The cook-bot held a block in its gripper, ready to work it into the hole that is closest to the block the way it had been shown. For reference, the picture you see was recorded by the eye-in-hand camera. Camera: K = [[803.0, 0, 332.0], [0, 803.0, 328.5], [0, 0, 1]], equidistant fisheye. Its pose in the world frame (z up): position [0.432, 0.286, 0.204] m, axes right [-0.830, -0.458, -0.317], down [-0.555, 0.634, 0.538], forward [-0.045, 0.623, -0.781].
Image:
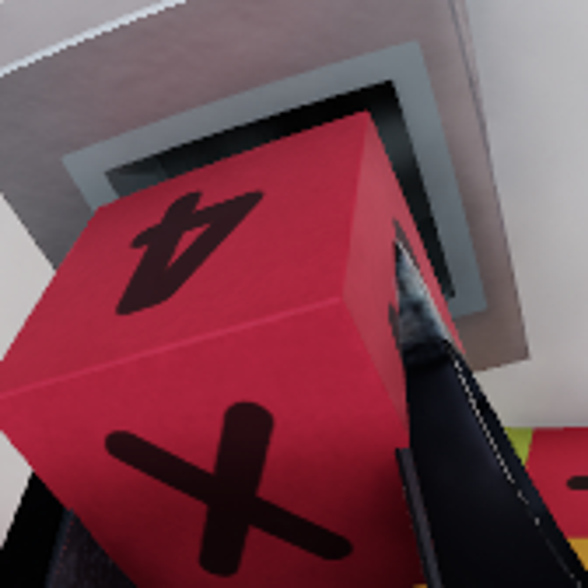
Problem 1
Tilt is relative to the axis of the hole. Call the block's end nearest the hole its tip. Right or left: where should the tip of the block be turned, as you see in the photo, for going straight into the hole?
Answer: left
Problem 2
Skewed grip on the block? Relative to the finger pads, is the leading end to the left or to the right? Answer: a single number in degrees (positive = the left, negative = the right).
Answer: 0
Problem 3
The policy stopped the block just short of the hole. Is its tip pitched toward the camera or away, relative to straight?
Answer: Its tip is pitched away from the camera.
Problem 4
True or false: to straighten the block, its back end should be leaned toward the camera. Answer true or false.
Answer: false
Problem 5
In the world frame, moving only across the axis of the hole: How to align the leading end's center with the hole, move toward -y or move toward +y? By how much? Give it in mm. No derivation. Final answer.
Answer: 2.3 mm -y
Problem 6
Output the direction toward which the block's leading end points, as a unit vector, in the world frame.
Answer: [0.23, 0.06, -0.97]
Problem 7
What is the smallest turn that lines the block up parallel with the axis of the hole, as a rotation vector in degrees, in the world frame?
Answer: [-3, -12, -1]
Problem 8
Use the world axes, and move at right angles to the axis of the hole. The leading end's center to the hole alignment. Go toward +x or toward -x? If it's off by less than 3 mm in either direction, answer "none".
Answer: none
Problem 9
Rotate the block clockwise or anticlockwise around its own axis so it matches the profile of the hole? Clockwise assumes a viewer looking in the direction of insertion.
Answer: Clockwise
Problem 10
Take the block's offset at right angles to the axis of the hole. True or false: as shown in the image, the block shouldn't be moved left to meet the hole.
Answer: True
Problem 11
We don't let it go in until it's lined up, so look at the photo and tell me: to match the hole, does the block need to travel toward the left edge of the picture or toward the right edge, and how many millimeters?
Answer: Toward the right edge, 1.6 mm
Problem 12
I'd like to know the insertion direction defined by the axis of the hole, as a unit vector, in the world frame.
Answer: [0.42, 0.01, -0.91]
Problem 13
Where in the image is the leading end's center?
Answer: [285, 280]
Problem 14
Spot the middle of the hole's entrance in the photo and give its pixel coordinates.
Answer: [292, 237]
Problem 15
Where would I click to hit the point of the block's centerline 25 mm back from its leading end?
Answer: [262, 373]
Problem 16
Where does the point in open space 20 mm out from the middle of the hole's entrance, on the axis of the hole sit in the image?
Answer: [296, 315]
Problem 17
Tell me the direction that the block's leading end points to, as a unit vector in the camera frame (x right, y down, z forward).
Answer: [0.09, -0.61, 0.79]
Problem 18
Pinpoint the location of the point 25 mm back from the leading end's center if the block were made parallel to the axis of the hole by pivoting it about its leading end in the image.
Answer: [289, 390]
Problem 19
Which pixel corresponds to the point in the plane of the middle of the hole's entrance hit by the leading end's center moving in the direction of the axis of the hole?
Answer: [284, 245]
